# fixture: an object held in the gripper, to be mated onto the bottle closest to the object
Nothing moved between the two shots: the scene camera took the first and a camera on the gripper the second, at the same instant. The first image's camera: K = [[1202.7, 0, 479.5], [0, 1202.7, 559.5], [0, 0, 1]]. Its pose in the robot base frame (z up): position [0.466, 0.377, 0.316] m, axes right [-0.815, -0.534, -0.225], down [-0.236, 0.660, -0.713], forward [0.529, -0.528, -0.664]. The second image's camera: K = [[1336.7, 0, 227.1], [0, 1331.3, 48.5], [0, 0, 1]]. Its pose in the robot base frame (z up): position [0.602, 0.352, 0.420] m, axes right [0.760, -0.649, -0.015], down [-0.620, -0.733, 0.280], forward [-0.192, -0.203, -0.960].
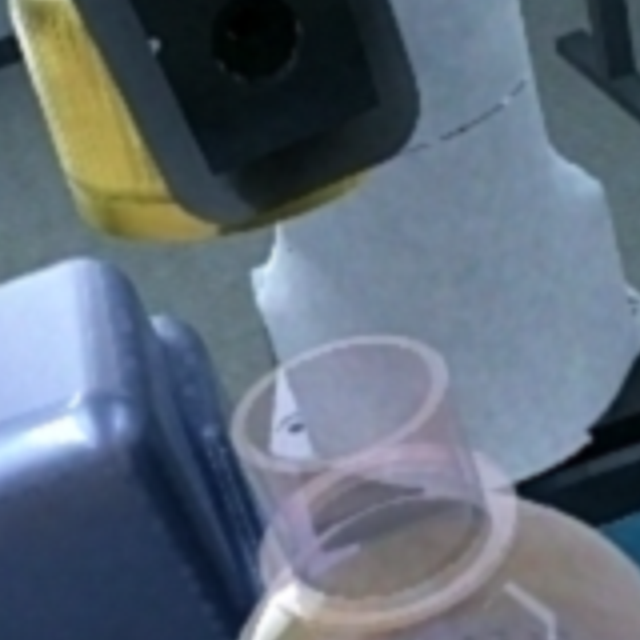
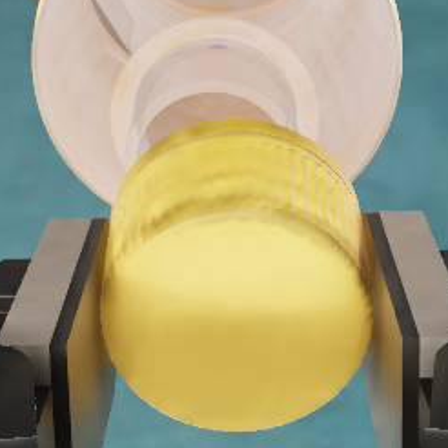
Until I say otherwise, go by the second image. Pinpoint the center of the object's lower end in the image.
(235, 231)
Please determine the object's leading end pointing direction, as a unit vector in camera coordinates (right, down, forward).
[0.00, -0.38, 0.93]
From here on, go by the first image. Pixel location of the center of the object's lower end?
(232, 169)
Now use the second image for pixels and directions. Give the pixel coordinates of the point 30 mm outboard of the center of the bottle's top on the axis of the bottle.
(206, 256)
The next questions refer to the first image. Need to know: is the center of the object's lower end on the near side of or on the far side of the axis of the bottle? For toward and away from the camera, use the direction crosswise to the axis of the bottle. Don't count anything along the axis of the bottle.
Far side
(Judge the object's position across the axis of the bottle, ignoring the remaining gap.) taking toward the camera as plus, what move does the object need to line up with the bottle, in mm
+3.5 mm
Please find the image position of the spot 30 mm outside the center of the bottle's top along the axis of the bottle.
(241, 145)
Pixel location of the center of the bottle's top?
(337, 398)
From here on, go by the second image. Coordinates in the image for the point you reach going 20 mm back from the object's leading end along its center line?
(237, 325)
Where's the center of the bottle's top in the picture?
(212, 165)
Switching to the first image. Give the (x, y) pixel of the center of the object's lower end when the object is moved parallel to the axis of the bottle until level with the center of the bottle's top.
(317, 388)
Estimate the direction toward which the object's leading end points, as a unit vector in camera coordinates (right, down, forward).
[0.13, 0.76, 0.64]
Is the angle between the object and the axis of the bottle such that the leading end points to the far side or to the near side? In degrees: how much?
Near side, 1°
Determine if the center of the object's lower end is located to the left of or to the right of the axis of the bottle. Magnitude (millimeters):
Left, 1.7 mm
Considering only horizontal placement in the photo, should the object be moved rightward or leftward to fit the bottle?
It should be moved rightward.
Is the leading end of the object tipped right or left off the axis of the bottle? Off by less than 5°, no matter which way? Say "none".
Left
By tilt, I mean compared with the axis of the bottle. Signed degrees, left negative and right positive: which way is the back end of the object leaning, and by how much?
+6°
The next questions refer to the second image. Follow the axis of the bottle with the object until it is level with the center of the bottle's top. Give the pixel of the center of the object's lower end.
(237, 153)
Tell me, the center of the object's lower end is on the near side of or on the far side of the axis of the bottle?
Near side
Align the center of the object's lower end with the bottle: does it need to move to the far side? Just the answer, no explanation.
Yes
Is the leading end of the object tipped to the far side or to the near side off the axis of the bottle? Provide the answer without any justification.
Near side
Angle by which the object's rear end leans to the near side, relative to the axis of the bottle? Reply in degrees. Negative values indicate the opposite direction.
-6
